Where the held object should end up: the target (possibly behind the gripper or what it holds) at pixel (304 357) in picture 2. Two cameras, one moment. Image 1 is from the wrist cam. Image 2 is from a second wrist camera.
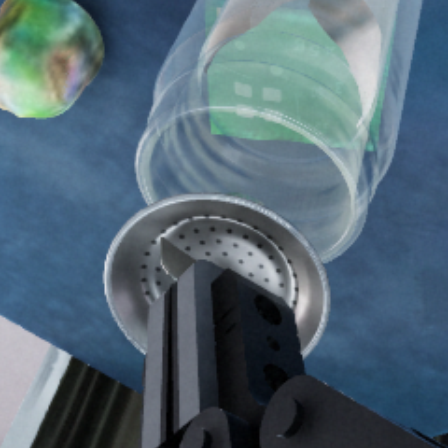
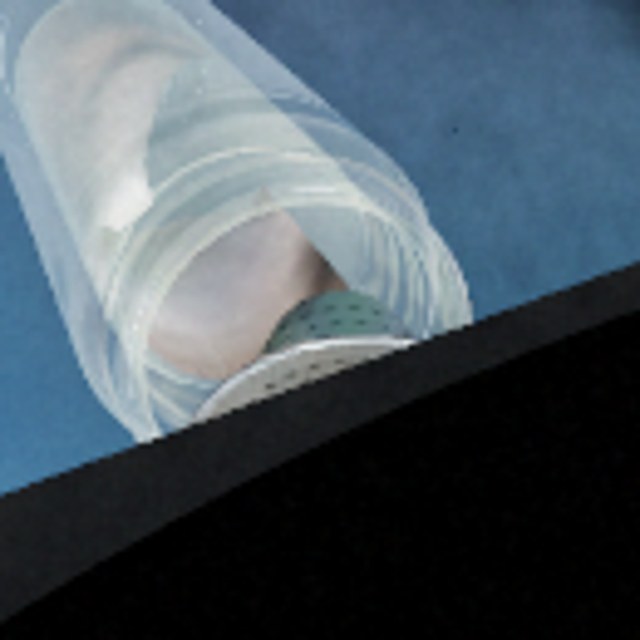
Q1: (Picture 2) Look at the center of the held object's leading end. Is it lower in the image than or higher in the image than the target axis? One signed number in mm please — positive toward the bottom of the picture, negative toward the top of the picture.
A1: -4.2
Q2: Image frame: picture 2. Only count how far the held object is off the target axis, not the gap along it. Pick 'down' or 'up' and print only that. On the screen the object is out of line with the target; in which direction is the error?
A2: up
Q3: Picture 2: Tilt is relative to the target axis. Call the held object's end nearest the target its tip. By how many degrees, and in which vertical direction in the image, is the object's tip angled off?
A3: 14° up
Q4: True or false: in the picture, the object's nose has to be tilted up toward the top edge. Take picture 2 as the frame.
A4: False
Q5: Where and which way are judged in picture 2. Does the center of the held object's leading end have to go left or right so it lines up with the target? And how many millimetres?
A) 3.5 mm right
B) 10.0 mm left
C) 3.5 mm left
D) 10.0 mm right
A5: C
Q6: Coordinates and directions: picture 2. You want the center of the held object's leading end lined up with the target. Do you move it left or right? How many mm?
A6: 3.5 mm left
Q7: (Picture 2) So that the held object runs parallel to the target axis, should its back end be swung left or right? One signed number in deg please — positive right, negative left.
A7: +13
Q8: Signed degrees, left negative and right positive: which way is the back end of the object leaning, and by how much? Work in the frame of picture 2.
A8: -13°
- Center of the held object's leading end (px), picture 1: (236, 230)
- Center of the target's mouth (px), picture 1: (246, 197)
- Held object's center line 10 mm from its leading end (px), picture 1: (229, 253)
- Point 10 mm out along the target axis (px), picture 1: (235, 228)
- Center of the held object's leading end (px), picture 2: (338, 344)
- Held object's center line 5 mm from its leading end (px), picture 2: (340, 366)
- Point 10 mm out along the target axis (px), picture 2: (324, 385)
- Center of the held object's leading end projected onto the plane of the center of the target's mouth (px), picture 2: (326, 328)
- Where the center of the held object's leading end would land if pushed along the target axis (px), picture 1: (242, 212)
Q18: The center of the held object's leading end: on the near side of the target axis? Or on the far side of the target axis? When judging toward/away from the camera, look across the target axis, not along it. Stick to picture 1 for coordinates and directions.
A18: Far side
